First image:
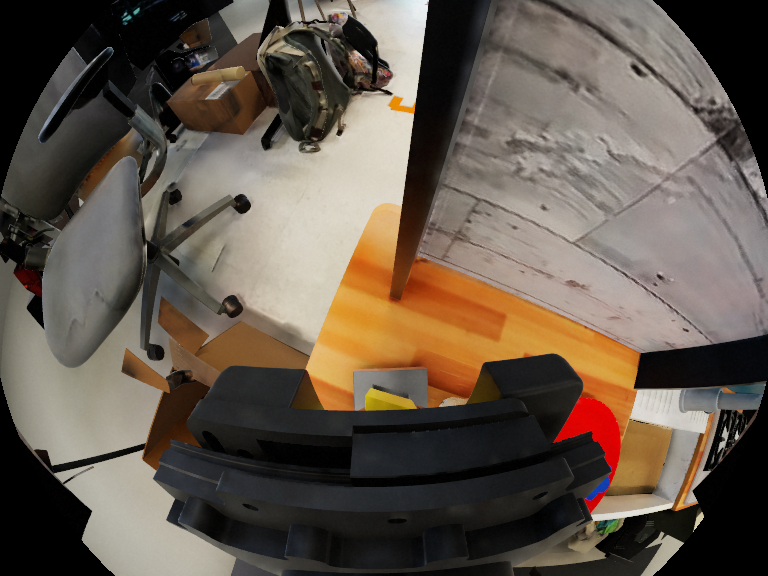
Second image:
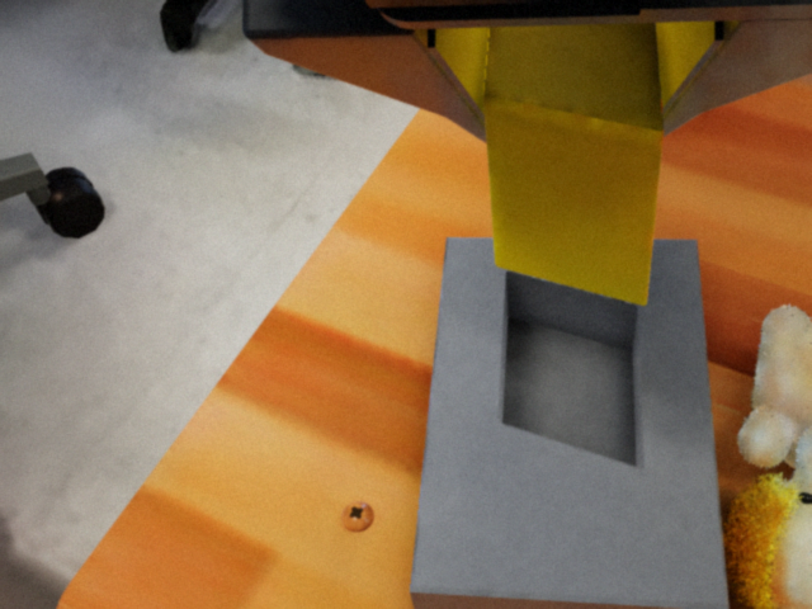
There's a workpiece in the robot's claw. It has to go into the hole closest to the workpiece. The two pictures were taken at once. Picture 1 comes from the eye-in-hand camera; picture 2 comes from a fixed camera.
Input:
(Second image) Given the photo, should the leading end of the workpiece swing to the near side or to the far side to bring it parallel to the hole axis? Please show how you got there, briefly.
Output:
If it were straight, the workpiece would be seen about 42° from end-on
It's seen about 45° from end-on
Its back end leans 45 - 42 = 3° to the far side, so its leading end points to the near side
=> far side
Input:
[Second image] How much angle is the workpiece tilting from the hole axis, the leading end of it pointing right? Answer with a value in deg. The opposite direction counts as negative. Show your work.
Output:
Leading end at (569, 210)
30 mm back along its center line: (570, 84)
If it were straight, that would be at (573, 90)
The difference has a component of 2.5 px left
At about 5.99 px/mm, that's 2.5 / 5.99 = 0.4 mm
Its back end leans asin(0.4 / 30) = 1° that way, so its leading end points right
=> +1
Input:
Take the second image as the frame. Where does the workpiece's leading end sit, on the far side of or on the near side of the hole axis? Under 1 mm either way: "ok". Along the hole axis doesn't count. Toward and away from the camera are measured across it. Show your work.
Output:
The second image: leading end at (569, 210), hole at (569, 362)
The first image: leading end at (392, 422), hole at (392, 414)
Let g be the gap along the axis, d the offset away from the second image's camera, and s the offset to the right in the second image
s ≈ -1.1 mm
In the second image it looks 29.0 mm out along the axis: 0.55 g + 0.83 d = 29.0
In the first image it looks 5.7 mm out along the axis: 0.25 g - 0.97 d + 0.09 s = 5.7
Solving: g = 44.5 mm, d = 5.5 mm
=> far side
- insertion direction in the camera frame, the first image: [0.00, 0.22, 0.98]
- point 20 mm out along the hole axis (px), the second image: (571, 308)
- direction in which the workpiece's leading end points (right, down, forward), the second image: [0.11, 0.64, 0.76]
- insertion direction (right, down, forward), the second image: [0.11, 0.60, 0.79]
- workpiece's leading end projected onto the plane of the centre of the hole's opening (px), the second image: (565, 342)
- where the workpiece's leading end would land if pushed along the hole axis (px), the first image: (390, 408)
